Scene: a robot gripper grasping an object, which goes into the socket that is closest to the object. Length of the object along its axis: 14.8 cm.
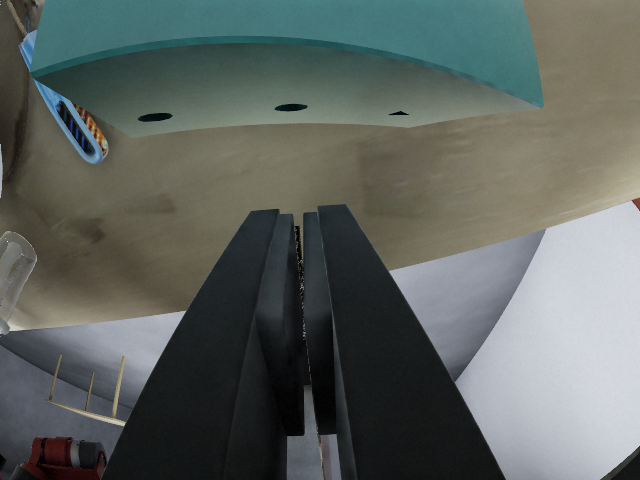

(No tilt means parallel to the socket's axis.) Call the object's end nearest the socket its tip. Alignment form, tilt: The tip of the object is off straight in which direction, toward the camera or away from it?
The tip is off straight by 5.4° toward the camera.

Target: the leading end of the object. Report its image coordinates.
[297, 225]

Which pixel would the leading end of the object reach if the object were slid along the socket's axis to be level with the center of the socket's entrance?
[289, 108]

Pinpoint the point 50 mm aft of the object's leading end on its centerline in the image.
[313, 384]

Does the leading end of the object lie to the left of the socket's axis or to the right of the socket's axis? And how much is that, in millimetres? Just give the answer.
Left, 0.4 mm

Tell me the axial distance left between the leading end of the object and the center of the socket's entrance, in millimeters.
26.3 mm

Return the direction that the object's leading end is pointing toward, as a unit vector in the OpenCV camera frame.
[-0.06, -0.94, -0.32]

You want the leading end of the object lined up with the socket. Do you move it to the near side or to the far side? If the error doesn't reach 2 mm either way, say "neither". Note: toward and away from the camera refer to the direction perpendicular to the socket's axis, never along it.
neither

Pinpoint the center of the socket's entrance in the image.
[291, 107]
